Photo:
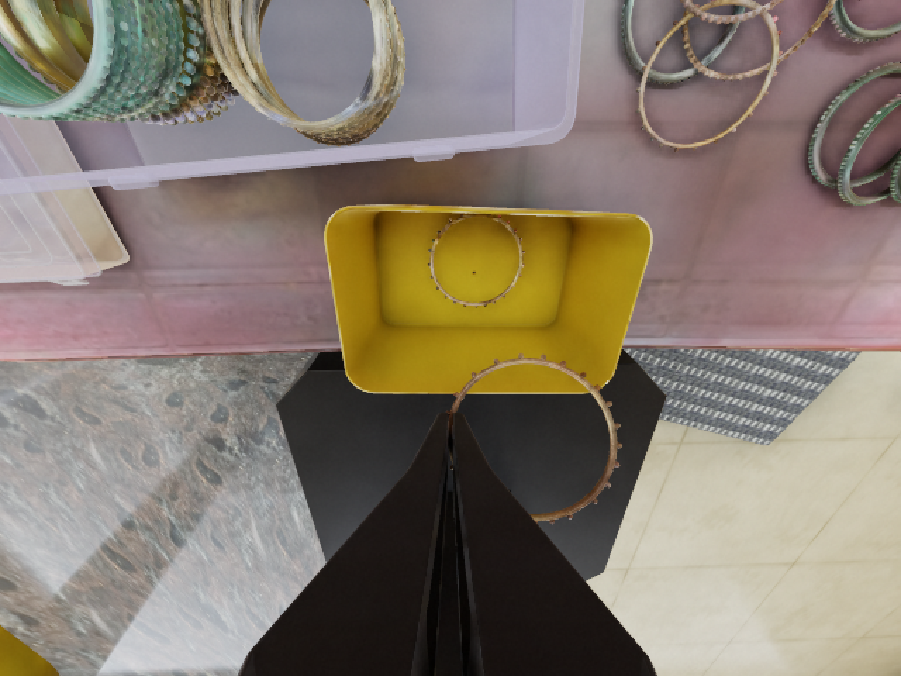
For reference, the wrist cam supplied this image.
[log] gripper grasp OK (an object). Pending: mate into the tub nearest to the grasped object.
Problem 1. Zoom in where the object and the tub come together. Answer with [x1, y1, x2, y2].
[230, 110, 750, 630]
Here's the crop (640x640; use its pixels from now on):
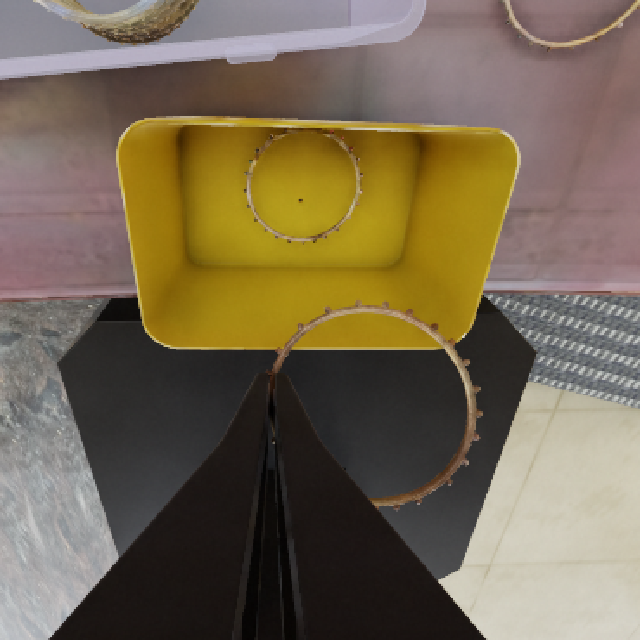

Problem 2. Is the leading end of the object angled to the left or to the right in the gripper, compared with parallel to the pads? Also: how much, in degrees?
Unclear from this view: probably between 10 deg left and 33 deg right. A closer look or another angle would help.

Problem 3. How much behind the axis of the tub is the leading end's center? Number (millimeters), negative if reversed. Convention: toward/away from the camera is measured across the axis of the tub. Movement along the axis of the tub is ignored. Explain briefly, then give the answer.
Leading end at (366, 404), tub at (314, 250)
Gap along the axis ≈ 45.4 mm
Pushed straight in, it lands at (337, 316)
Its miss has a component of 69.6 px away from the viewer
Scale that way ≈ 2.42 px/mm
Offset = 69.6 / 2.42 = 28.8 mm
Final answer: 28.8

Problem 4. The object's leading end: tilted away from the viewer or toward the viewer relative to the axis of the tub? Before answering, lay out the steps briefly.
If it were straight, the object would be seen about 46° from end-on
It's seen about 20° from end-on
Its tail end leans 46 - 20 = 26° toward the viewer, so its leading end points away from the viewer
Final answer: away
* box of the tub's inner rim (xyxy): [116, 121, 525, 347]
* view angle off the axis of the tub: 24 deg
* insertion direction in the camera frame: [-0.02, -0.45, 0.89]
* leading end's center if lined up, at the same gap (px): (337, 322)
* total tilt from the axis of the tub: 27 deg
